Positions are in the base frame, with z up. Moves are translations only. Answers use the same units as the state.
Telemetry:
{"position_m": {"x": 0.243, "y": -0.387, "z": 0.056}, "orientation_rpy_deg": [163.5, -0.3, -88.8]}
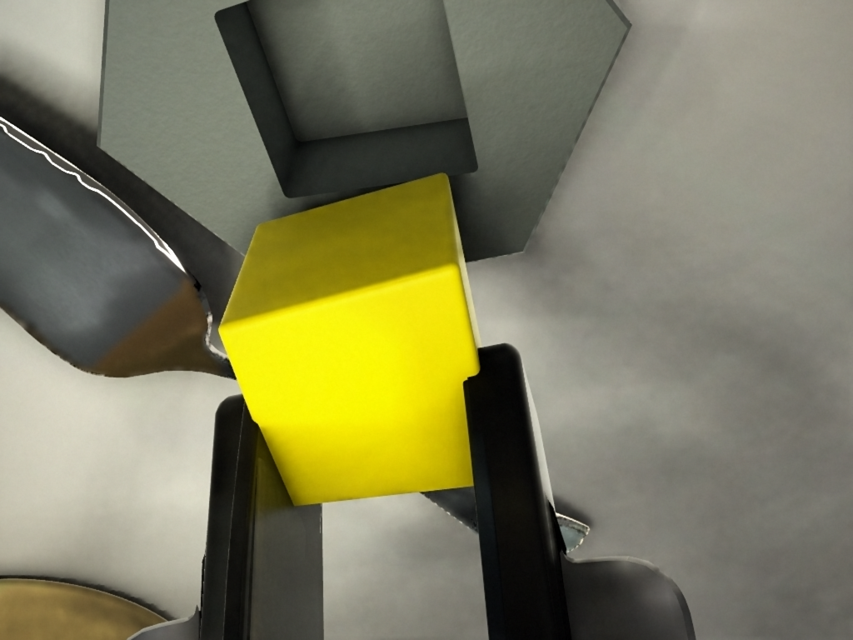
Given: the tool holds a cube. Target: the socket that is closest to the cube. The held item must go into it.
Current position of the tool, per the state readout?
{"x": 0.243, "y": -0.387, "z": 0.056}
